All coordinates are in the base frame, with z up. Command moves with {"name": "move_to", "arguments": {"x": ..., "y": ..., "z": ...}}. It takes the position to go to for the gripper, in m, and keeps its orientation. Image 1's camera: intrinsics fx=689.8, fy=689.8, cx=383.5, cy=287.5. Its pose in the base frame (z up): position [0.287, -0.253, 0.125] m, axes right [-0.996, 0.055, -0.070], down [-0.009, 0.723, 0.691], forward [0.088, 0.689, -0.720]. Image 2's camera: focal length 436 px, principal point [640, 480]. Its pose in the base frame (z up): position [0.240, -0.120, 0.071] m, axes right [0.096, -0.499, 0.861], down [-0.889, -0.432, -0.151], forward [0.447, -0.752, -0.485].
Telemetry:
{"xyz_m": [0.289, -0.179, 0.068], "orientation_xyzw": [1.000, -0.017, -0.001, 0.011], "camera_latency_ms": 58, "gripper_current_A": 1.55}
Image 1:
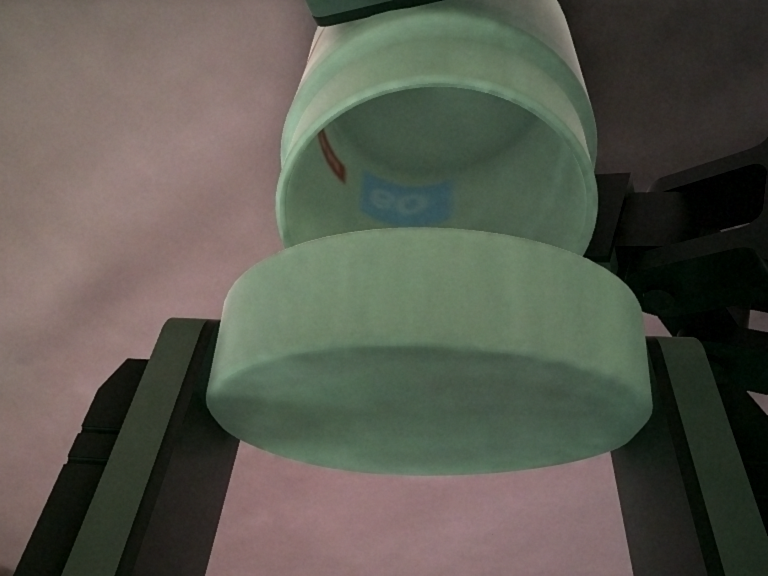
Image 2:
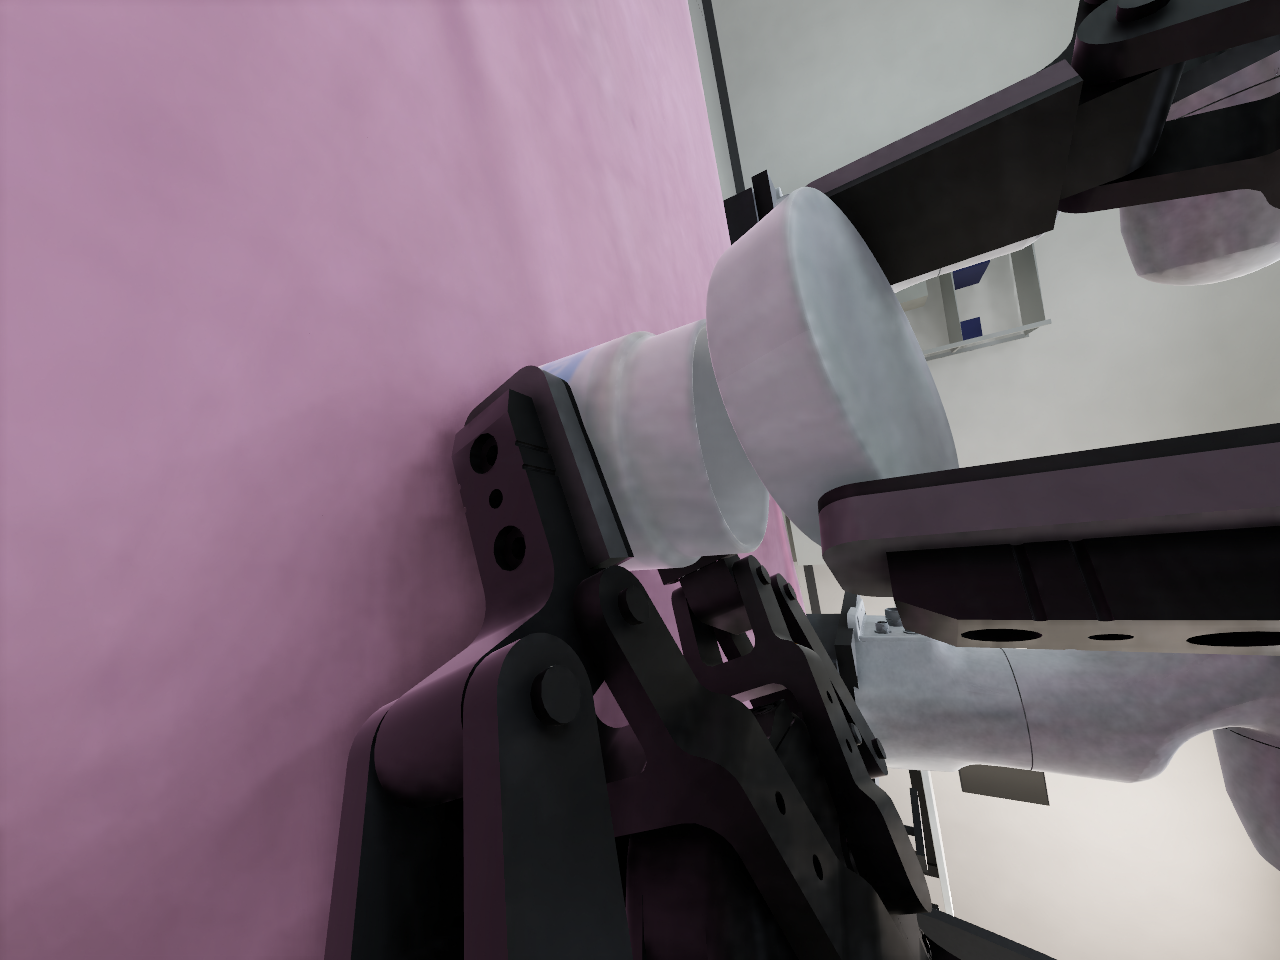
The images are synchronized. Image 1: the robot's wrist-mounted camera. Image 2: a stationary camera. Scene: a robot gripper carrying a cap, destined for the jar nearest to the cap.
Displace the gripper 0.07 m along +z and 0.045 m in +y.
{"name": "move_to", "arguments": {"x": 0.289, "y": -0.134, "z": 0.138}}
